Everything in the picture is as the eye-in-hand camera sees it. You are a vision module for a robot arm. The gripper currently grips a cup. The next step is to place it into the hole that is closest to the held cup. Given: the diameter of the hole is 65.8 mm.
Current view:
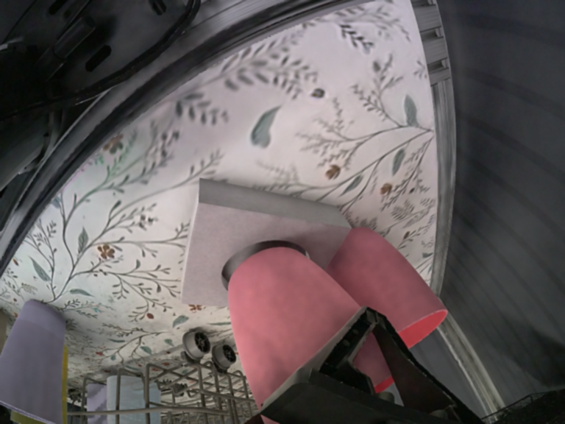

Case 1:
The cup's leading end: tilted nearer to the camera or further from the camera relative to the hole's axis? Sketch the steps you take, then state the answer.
If it were straight, the cup would be seen about 53° from end-on
It's seen about 51° from end-on
Its tail end leans 53 - 51 = 2° nearer to the camera, so its leading end points further from the camera
So: further

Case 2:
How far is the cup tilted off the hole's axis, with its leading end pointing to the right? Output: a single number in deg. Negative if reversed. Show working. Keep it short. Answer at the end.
Leading end at (267, 277)
50 mm back along its center line: (299, 334)
If it were straight, that would be at (285, 340)
The difference has a component of 14.7 px to the right
At about 1.72 px/mm, that's 14.7 / 1.72 = 8.5 mm
Its tail end leans asin(8.5 / 50) = 10° that way, so its leading end points to the left
So: -10

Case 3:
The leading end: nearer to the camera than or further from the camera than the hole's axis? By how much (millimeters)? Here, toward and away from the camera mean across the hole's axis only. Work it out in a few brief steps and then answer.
Leading end at (267, 277), hole at (266, 273)
Gap along the axis ≈ 4.6 mm
Pushed straight in, it lands at (266, 272)
Its miss has a component of 1.5 px nearer to the camera
Scale that way ≈ 0.86 px/mm
Offset = 1.5 / 0.86 = 1.7 mm
So: 1.7 mm nearer
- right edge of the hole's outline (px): (310, 261)
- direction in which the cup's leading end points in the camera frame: [-0.41, -0.50, 0.77]
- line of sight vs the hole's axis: 52°
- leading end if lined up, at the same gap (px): (268, 278)
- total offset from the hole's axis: 1.8 mm
